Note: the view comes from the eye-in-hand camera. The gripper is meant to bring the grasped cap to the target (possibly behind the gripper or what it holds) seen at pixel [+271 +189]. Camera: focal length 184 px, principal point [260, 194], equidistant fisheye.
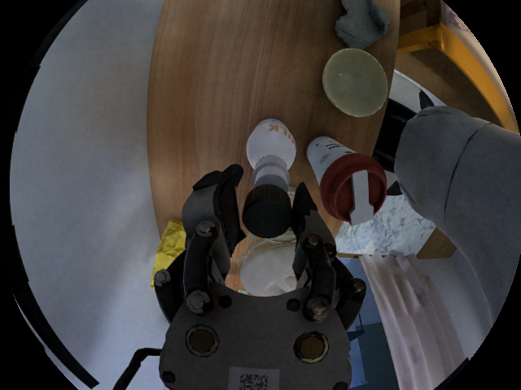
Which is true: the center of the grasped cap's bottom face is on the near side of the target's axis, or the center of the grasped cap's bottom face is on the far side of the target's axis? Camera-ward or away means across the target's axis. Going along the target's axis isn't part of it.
Far side
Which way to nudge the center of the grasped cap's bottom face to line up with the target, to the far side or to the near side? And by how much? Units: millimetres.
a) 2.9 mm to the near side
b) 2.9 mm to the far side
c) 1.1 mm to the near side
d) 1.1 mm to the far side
a
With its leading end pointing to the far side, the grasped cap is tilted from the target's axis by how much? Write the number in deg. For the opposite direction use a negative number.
0
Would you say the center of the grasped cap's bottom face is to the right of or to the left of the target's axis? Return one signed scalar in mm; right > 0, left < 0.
-2.0
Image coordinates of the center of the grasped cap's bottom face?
[267, 204]
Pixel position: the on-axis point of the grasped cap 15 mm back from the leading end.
[267, 216]
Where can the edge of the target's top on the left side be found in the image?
[253, 189]
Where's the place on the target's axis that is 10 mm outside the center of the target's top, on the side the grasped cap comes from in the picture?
[270, 196]
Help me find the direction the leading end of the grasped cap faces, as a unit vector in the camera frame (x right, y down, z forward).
[0.05, -0.48, 0.87]
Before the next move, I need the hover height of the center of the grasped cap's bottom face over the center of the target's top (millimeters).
15.8 mm
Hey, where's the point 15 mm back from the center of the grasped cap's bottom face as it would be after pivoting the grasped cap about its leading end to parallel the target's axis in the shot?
[267, 216]
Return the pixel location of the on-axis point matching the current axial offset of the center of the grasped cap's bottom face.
[270, 200]
